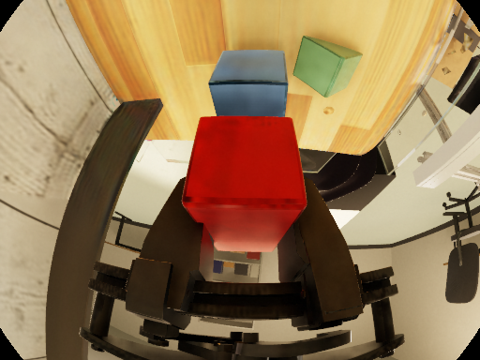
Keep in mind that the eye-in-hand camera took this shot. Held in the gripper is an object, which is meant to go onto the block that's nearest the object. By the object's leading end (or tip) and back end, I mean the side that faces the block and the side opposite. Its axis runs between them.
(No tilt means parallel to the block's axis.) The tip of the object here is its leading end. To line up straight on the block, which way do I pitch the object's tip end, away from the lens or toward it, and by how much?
Toward the lens, 4°
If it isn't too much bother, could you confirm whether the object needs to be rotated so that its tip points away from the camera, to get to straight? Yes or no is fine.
No
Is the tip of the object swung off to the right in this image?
No.
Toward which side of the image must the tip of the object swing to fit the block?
Right
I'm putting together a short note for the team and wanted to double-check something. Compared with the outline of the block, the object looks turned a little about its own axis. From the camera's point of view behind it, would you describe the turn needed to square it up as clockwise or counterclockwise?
Counterclockwise
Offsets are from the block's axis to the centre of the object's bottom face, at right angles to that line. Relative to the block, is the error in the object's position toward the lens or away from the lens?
Away from the lens
